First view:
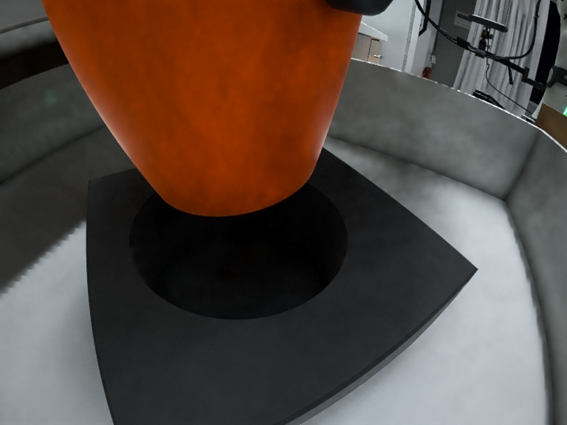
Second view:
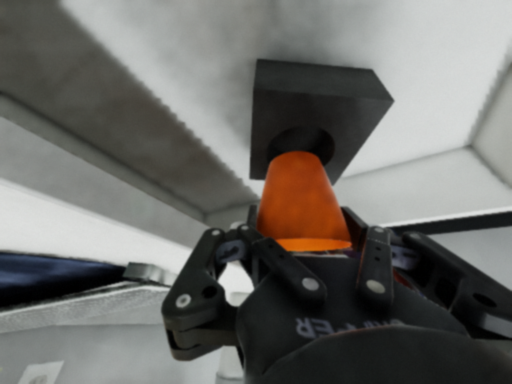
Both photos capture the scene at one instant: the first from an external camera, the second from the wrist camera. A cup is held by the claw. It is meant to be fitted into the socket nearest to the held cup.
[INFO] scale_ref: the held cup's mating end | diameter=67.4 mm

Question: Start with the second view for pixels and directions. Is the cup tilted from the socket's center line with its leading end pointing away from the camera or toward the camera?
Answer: Toward
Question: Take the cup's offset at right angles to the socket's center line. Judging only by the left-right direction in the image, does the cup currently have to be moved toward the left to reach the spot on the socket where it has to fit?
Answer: No
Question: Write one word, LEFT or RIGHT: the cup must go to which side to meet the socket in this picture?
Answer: RIGHT
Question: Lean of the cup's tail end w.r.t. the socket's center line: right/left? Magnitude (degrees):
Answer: Left, 1°
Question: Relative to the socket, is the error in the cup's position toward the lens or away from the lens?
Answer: Toward the lens
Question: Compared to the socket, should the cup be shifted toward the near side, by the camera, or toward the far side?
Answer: Toward the far side, 3.9 mm.
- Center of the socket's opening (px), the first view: x=237, y=220
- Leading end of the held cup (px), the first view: x=233, y=159
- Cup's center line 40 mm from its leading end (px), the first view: x=214, y=28
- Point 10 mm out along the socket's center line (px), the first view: x=237, y=195
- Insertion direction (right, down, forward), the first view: [-0.10, 0.78, 0.62]
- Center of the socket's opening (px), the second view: x=299, y=154
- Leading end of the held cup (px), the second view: x=293, y=165
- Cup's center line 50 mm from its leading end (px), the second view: x=297, y=212
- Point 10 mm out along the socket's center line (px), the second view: x=299, y=161
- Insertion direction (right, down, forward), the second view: [0.05, -0.83, 0.56]
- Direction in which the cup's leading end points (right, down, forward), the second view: [0.02, -0.91, 0.41]
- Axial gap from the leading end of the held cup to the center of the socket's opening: 18.6 mm
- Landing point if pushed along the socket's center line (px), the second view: x=292, y=152
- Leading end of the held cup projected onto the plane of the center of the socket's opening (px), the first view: x=233, y=206
